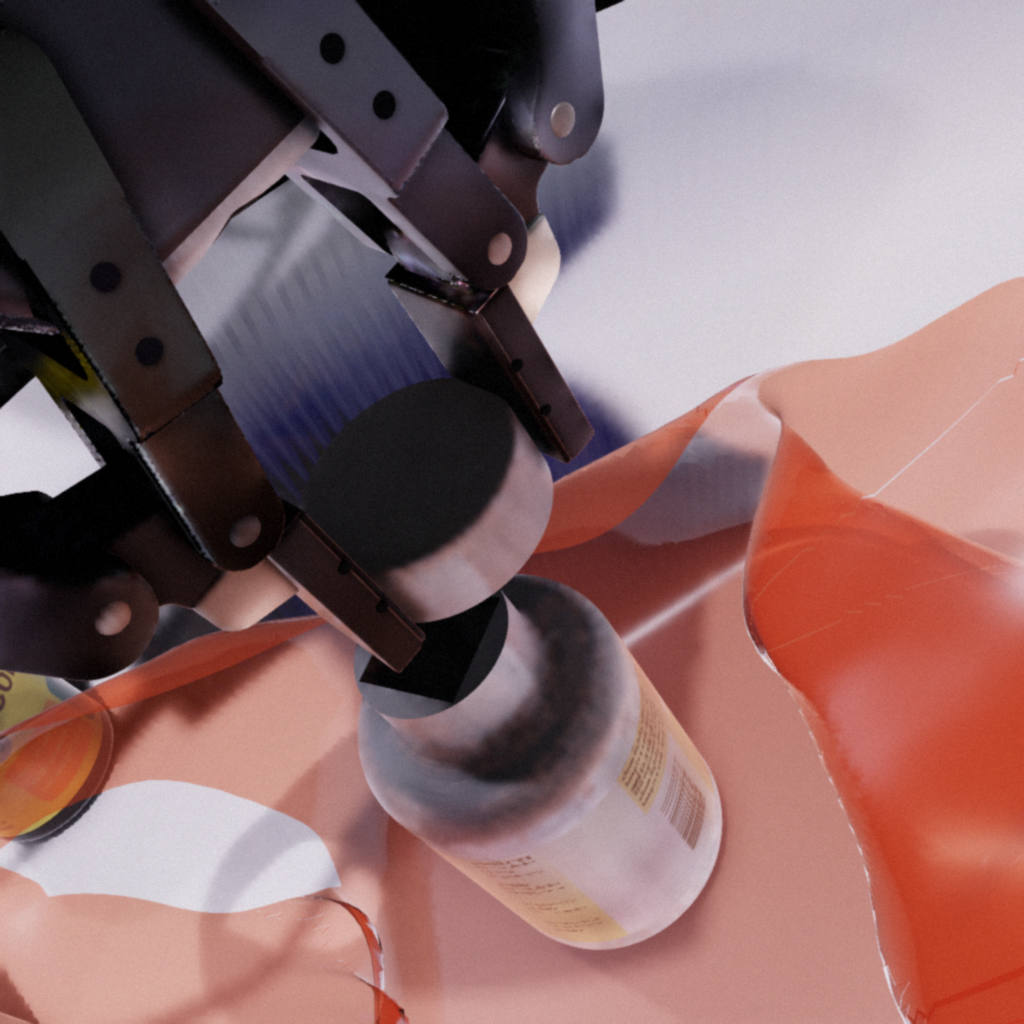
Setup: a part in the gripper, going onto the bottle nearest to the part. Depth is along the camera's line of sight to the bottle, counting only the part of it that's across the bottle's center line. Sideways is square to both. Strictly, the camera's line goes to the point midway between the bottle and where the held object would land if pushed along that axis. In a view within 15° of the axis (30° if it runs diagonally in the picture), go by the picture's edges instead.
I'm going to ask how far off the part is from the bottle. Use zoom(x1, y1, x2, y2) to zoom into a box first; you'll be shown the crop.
zoom(150, 320, 670, 840)
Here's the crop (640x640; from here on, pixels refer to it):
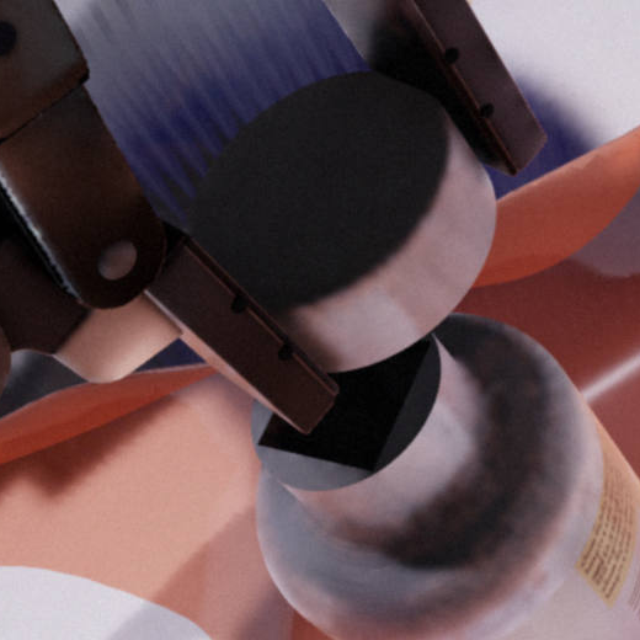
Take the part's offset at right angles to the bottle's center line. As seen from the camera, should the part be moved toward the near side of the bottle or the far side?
near
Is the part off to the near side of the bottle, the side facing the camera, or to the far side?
far
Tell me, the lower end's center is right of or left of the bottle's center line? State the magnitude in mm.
right, 15.4 mm
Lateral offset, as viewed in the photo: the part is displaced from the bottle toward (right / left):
Right
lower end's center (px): [364, 247]
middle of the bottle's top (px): [343, 392]
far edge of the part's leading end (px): [301, 180]
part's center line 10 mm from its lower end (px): [329, 204]
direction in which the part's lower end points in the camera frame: [0.42, 0.57, 0.71]
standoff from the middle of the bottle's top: 18.0 mm
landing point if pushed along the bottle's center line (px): [420, 318]
